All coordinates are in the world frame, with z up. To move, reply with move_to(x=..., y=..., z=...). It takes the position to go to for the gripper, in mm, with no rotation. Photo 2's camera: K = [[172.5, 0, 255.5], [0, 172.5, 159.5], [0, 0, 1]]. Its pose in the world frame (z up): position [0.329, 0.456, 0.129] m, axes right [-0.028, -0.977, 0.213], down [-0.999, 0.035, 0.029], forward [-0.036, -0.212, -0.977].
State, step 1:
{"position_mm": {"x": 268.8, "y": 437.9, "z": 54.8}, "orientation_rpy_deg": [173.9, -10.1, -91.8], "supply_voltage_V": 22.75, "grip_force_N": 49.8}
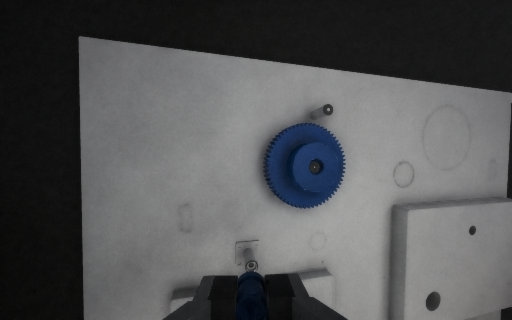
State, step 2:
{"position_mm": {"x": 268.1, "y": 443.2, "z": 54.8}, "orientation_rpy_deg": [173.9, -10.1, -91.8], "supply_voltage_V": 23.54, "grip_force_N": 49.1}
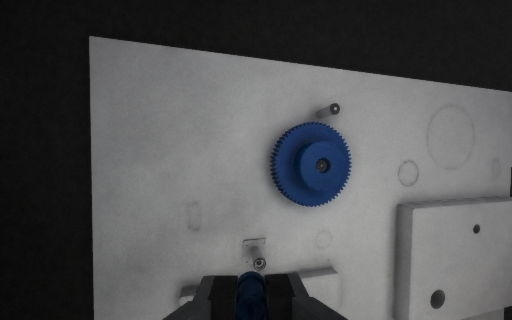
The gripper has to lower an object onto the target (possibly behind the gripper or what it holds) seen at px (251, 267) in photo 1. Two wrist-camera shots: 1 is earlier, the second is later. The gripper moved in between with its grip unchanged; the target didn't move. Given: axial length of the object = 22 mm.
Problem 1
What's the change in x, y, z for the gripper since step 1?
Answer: {"x": -0.7, "y": 5.3, "z": 0.0}
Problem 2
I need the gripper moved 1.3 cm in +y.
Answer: move_to(x=268.1, y=456.2, z=54.8)
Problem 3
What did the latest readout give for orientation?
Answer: [173.9, -10.1, -91.8]
